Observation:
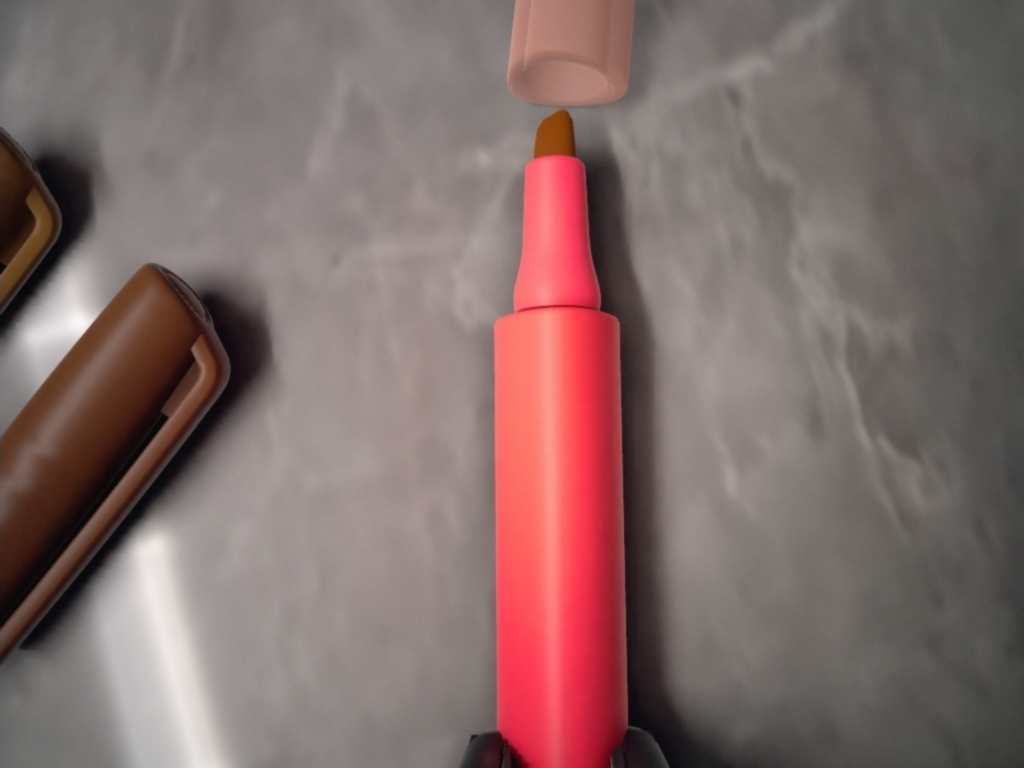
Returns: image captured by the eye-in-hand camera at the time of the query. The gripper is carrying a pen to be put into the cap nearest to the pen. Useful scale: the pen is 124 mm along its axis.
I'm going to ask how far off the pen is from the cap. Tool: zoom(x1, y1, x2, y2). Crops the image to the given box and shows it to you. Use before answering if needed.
zoom(370, 0, 750, 380)
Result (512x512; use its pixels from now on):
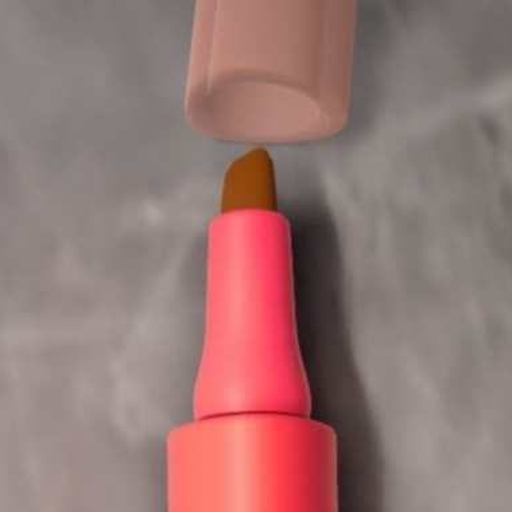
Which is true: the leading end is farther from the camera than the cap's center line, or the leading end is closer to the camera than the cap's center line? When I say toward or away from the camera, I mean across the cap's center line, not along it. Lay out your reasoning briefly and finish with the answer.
Leading end at [253, 147], cap at [261, 111]
Gap along the axis ≈ 4.3 mm
Pushed straight in, it lands at [257, 101]
Its miss has a component of 9.1 px closer to the camera
Scale that way ≈ 4.92 px/mm
Offset = 9.1 / 4.92 = 1.8 mm
Answer: closer
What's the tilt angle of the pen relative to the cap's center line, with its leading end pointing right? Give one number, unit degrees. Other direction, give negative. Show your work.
Leading end at [253, 147]
30 mm back along its center line: [257, 469]
If it were straight, that would be at [221, 467]
The difference has a component of 35.9 px right
At about 11.1 px/mm, that's 35.9 / 11.1 = 3.2 mm
Its back end leans asin(3.2 / 30) = 6° that way, so its leading end points left
Answer: -6
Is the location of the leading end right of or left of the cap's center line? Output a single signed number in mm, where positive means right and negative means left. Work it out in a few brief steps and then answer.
Leading end at [253, 147], cap at [261, 111]
Gap along the axis ≈ 4.3 mm
Pushed straight in, it lands at [257, 101]
Its miss has a component of 5.0 px left
Scale that way ≈ 10.69 px/mm
Offset = 5.0 / 10.69 = 0.5 mm
Answer: -0.5
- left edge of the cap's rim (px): [204, 106]
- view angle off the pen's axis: 66°
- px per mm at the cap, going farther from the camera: 4.8
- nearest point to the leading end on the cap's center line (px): [257, 155]
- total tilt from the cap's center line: 6°
